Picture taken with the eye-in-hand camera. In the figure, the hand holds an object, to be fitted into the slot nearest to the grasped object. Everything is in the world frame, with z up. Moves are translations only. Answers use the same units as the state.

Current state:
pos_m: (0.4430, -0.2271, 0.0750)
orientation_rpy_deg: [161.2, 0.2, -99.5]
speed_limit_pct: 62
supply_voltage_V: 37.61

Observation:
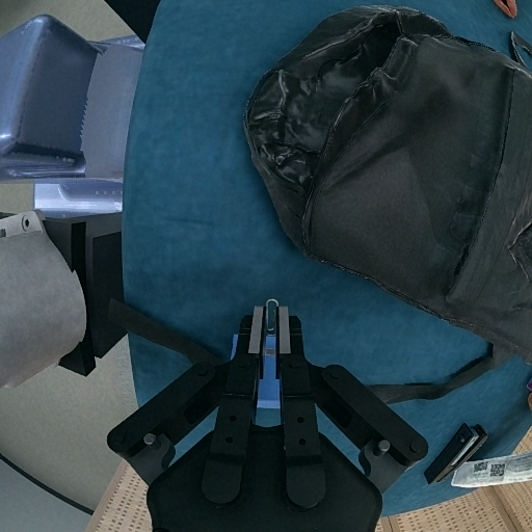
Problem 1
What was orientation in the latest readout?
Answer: [161.2, 0.2, -99.5]
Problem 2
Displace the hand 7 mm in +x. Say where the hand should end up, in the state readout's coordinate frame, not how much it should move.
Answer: (0.4500, -0.2271, 0.0750)
